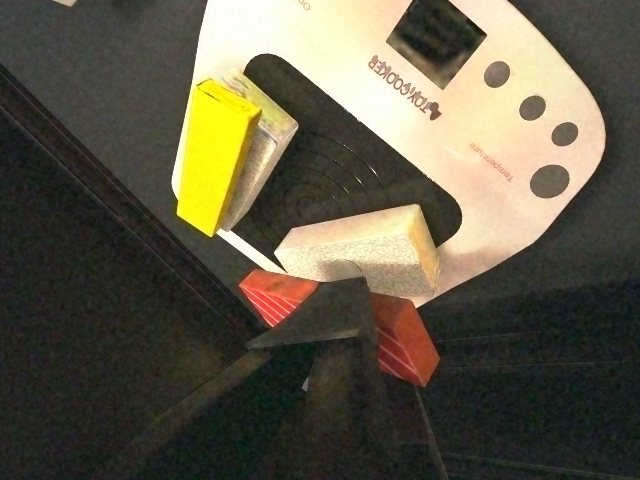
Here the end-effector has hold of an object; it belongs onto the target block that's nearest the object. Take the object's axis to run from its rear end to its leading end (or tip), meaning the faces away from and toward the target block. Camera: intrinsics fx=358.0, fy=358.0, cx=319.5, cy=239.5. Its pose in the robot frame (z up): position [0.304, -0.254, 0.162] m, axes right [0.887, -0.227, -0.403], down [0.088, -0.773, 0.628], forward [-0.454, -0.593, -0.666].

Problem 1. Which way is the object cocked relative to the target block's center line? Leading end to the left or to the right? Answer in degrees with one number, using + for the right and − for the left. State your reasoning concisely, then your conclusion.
Leading end at (331,304)
10 mm back along its center line: (314,326)
If it were straight, that would be at (320,327)
The difference has a component of 5.6 px to the left
At about 3.02 px/mm, that's 5.6 / 3.02 = 1.9 mm
Its rear end leans asin(1.9 / 10) = 11° that way, so its leading end points to the right
Final answer: +11

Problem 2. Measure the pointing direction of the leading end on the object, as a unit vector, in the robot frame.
[0.25, 0.06, -0.97]

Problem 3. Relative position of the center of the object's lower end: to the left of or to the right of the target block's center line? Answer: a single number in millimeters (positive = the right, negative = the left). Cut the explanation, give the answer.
+0.5

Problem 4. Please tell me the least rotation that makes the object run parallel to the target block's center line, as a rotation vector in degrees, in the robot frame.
[-4, 14, 0]

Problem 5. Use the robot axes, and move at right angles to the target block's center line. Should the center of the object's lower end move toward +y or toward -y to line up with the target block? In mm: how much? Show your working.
Move to the right ≈ -0.5 mm, along [0.87, -0.48, 0.00]
Move further from the camera ≈ 25.3 mm, along [-0.48, -0.87, 0.00]
y: -0.5 × -0.48 + 25.3 × -0.87 = -21.8 mm
Final answer: -y, 21.8 mm

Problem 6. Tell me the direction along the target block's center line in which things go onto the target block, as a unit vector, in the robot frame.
[0.00, 0.00, -1.00]

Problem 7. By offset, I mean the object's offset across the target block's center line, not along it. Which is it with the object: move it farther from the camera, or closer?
Move it farther from the camera, 25.3 mm.

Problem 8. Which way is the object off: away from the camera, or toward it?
toward

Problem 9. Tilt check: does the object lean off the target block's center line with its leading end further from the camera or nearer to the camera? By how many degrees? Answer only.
Nearer, 10 degrees
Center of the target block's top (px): (346,273)
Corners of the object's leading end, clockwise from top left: (255,267), (413,298), (442,359), (285,308)
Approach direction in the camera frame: [0.40, -0.63, 0.67]
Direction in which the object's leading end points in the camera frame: [0.59, -0.63, 0.49]
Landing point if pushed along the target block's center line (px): (365,239)
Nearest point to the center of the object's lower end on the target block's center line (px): (314,335)
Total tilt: 15 degrees
